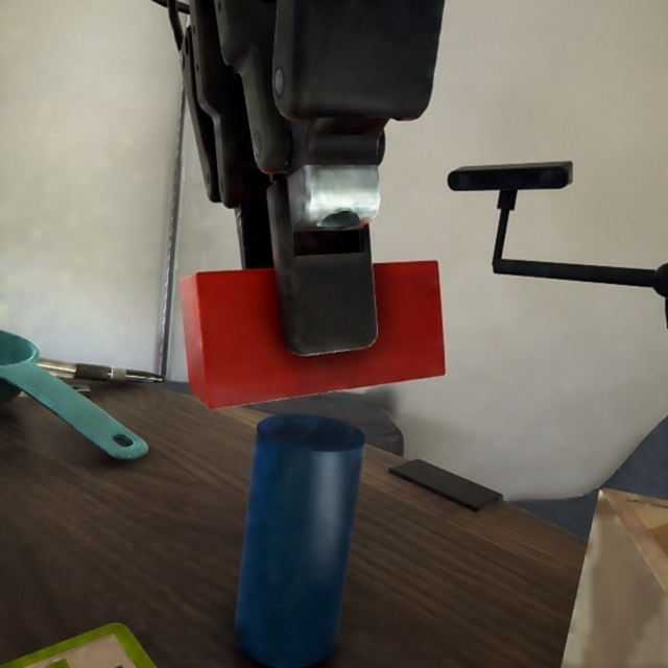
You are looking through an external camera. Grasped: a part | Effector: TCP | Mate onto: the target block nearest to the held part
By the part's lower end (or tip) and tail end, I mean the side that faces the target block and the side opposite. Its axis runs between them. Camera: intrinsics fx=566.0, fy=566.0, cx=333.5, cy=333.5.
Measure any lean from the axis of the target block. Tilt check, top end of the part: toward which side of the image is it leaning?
Left
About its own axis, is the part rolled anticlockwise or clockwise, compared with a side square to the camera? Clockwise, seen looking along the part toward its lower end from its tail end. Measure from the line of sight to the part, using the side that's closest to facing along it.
anticlockwise
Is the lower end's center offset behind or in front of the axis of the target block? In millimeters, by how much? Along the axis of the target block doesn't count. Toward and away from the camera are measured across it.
in front, 4 mm
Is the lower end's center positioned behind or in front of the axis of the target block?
in front
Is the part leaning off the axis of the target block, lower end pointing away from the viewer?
no
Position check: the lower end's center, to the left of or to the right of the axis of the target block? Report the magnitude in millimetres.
0 mm
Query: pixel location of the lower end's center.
(315, 383)
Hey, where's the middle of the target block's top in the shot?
(311, 430)
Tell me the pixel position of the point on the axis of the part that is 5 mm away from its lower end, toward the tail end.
(314, 364)
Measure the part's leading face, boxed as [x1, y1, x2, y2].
[189, 364, 446, 410]
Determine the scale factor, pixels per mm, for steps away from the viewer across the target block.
1.2
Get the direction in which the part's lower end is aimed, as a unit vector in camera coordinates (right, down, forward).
[0.07, 0.99, 0.08]
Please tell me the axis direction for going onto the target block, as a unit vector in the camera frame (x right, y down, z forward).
[-0.12, 0.98, 0.16]
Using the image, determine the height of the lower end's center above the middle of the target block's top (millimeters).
14 mm
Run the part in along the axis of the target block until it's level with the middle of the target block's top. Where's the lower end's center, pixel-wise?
(309, 434)
